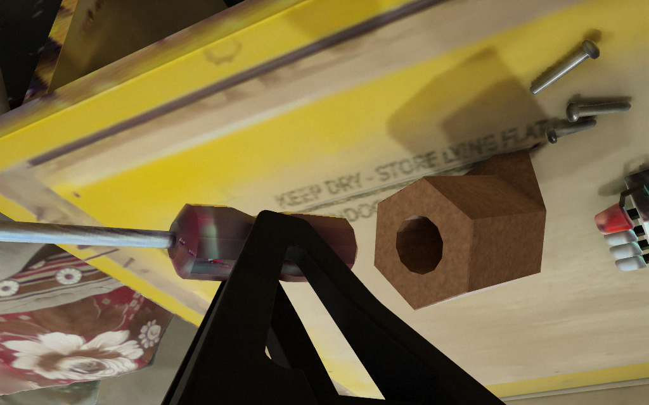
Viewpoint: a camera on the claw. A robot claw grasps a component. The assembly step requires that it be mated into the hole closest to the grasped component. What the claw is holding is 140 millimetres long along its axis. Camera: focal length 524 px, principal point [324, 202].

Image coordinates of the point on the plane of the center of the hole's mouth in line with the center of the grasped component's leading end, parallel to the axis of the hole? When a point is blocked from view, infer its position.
[414, 239]

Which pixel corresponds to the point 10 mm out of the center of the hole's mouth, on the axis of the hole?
[400, 247]

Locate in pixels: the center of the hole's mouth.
[418, 244]

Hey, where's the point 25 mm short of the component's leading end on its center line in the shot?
[277, 245]

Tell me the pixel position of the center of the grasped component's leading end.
[346, 249]

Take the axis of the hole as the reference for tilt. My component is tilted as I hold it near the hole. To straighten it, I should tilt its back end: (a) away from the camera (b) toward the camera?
b

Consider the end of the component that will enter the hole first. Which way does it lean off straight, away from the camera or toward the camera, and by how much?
Toward the camera, 5.7°

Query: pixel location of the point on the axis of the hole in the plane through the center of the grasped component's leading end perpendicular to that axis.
[350, 255]

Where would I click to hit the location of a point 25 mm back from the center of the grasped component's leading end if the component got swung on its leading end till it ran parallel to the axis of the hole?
[283, 258]

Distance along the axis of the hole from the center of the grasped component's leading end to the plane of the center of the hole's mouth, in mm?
34 mm

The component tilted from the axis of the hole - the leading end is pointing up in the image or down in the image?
Down

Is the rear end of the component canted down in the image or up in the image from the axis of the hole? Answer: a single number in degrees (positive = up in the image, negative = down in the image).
9.0

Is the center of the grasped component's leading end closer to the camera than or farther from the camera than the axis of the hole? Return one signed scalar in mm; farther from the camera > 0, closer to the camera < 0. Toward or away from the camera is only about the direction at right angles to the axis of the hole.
1

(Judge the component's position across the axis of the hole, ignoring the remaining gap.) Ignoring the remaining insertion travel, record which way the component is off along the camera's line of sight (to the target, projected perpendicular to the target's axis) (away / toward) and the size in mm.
Away, 1 mm

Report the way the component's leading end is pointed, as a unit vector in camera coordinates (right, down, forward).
[0.82, 0.09, 0.56]
